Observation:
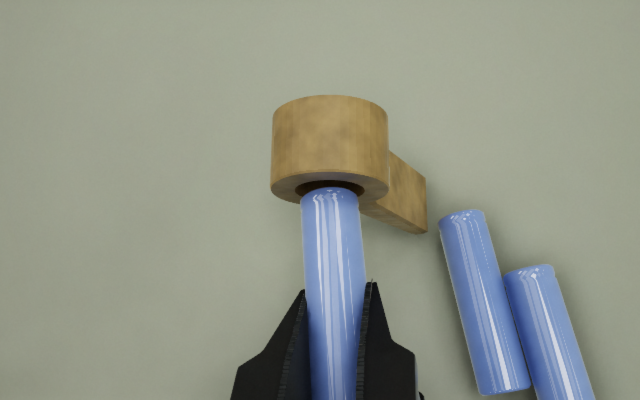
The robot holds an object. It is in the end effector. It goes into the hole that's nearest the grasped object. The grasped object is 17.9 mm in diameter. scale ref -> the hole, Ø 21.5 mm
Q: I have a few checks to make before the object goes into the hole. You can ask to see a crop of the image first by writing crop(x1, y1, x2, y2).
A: crop(190, 70, 520, 400)
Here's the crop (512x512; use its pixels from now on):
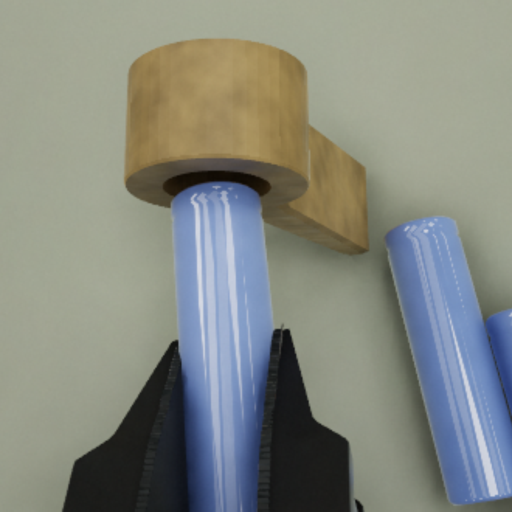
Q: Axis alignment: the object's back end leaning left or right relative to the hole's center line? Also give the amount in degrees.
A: right, 5°
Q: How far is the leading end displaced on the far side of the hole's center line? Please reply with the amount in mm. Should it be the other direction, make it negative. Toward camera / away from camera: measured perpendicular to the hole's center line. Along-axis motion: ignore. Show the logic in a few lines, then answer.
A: Leading end at (215, 198), hole at (216, 187)
Gap along the axis ≈ 1.8 mm
Pushed straight in, it lands at (215, 190)
Its miss has a component of 2.6 px away from the camera
Scale that way ≈ 1.49 px/mm
Offset = 2.6 / 1.49 = 1.7 mm
Answer: 1.7
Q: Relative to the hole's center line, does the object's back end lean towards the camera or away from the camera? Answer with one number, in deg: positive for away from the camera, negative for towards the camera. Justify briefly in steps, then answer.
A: If it were straight, the object would be seen about 73° from end-on
It's seen about 65° from end-on
Its back end leans 73 - 65 = 8° towards the camera, so its leading end points away from the camera
Answer: -8
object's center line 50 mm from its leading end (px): (235, 455)
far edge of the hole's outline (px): (216, 203)
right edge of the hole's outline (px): (271, 188)
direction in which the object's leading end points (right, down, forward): [-0.07, -0.90, 0.42]
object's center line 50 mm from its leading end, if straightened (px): (213, 459)
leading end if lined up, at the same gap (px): (216, 196)
